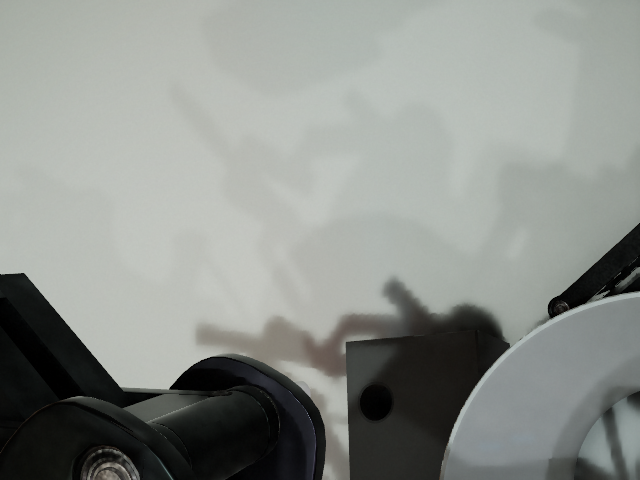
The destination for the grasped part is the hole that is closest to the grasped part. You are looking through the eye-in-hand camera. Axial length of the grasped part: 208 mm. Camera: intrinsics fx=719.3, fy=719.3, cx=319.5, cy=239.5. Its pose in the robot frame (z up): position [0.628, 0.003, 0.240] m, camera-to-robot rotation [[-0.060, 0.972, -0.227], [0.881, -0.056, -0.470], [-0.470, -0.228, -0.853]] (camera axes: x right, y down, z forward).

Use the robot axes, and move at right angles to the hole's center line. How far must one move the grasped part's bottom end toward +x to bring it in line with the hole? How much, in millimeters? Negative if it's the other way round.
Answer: 0
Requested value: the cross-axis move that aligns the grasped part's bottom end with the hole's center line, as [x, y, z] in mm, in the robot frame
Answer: [0.4, 9.6, 0.0]
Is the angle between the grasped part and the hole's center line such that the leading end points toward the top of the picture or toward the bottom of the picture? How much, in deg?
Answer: up, 7.5°
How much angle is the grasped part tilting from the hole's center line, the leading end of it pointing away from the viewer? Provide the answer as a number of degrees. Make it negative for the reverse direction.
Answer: -7.5
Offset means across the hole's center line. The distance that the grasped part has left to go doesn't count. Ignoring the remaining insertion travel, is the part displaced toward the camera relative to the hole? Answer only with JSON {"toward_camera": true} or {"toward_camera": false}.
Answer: {"toward_camera": false}
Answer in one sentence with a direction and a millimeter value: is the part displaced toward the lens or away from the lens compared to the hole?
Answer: It is displaced 10 mm away from the lens.
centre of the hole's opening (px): (375, 402)
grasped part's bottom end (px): (299, 395)
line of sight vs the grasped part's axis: 37.8°
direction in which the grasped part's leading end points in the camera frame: [0.59, 0.09, 0.80]
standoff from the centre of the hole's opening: 29 mm
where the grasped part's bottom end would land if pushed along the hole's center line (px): (347, 399)
